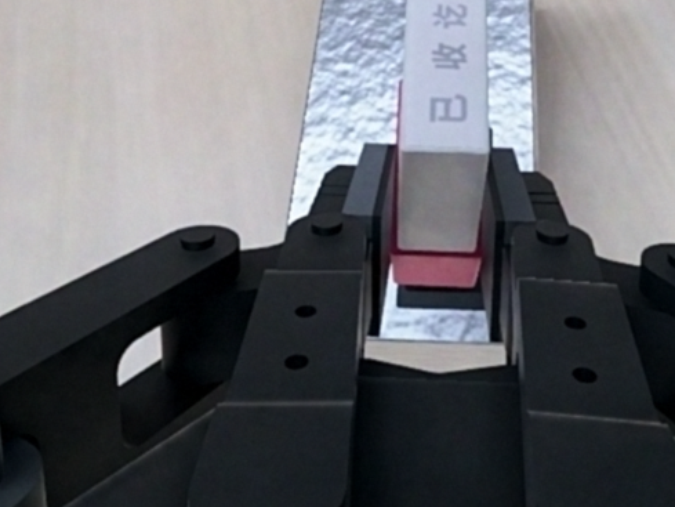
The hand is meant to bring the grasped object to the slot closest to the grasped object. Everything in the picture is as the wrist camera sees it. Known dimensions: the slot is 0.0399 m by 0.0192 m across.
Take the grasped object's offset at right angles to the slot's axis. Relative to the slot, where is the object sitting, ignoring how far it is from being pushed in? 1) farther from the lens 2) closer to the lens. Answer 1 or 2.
2

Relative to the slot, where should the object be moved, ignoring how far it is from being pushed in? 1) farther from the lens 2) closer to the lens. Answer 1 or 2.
1

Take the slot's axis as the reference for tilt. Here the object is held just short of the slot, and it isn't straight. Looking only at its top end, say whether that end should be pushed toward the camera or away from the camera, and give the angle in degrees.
Away from the camera, 4°

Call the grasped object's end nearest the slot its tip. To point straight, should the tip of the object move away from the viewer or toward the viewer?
toward

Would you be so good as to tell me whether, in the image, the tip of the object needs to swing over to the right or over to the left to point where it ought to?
It needs to swing 9° over to the right.

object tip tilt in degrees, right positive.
-9

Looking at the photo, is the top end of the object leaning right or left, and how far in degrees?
Right, 9°

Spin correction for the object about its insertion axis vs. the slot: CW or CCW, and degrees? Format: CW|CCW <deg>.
CW 2
